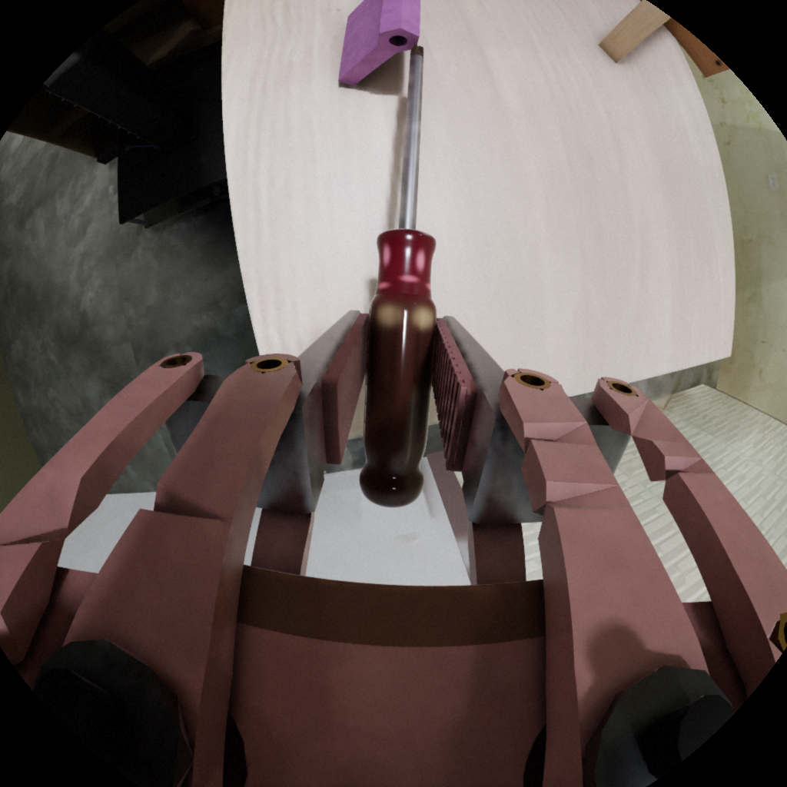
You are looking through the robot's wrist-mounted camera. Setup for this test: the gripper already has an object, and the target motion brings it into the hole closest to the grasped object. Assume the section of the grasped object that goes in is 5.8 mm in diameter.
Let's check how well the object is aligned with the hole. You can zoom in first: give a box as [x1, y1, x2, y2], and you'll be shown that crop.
[350, 10, 450, 110]
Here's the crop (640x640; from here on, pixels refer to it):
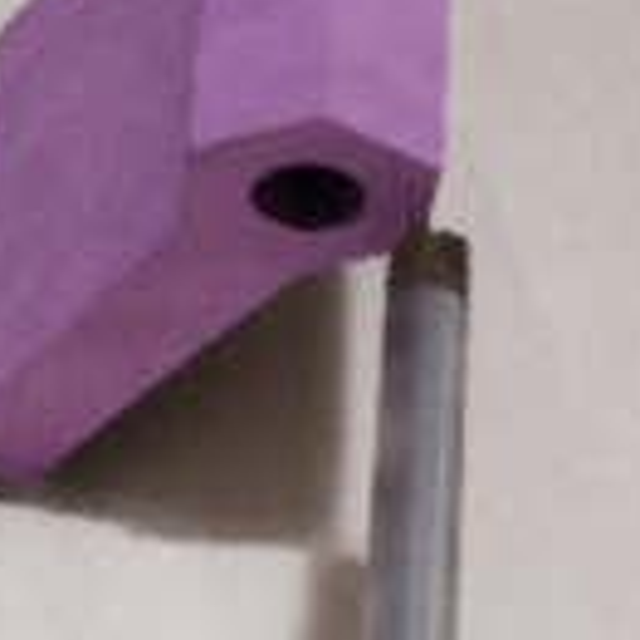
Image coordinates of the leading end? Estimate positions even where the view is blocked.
x=430, y=238
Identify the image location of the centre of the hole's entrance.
x=308, y=198
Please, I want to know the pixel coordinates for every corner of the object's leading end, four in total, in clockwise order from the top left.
x=415, y=208, x=476, y=231, x=445, y=269, x=385, y=247
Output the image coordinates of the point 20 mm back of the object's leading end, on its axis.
x=422, y=396
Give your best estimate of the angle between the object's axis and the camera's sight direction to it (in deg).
38
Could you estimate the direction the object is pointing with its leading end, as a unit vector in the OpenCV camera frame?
[0.06, -0.99, -0.16]
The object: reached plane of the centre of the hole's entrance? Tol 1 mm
Yes
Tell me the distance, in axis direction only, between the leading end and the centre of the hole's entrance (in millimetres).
1
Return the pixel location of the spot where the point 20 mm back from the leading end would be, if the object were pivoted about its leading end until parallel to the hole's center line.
x=423, y=427
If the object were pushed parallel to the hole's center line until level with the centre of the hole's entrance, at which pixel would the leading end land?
x=430, y=230
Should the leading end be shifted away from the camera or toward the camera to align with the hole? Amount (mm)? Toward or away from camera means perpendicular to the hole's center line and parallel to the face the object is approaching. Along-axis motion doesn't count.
3 mm toward
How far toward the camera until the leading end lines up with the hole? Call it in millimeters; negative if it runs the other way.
3
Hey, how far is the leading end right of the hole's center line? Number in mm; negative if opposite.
9
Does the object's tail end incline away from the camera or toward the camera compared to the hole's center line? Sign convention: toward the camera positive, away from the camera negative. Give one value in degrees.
10
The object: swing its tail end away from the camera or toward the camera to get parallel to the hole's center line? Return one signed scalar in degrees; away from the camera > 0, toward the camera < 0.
10
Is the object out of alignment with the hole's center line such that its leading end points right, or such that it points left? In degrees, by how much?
1° right
